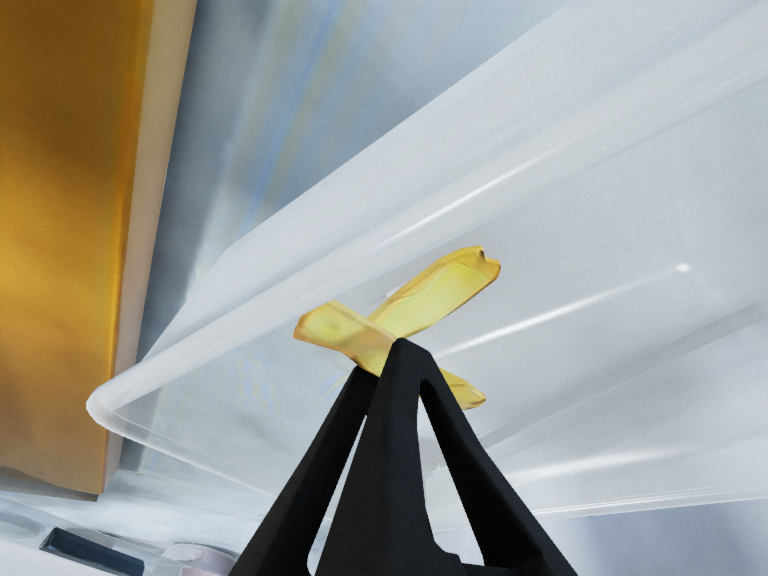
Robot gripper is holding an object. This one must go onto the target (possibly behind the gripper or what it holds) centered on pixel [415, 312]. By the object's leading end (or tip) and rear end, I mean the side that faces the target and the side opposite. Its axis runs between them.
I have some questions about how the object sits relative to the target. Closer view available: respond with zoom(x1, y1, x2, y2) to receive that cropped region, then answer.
zoom(240, 110, 540, 410)
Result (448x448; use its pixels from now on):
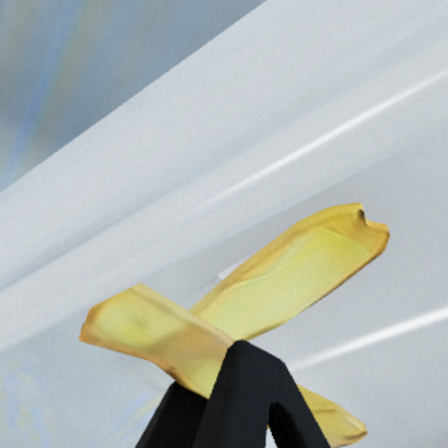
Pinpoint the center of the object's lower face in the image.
x=238, y=379
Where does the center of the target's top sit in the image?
x=262, y=301
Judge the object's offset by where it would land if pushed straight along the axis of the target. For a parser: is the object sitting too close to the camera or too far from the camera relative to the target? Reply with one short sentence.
It is too close to the camera.
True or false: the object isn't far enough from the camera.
True
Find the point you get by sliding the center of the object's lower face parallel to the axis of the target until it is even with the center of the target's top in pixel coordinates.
x=240, y=294
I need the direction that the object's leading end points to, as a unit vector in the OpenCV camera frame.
[0.03, -0.70, 0.71]
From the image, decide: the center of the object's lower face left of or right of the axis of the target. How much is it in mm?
left, 5.9 mm
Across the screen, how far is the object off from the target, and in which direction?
5.9 mm to the left
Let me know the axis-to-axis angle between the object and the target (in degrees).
1.4 degrees
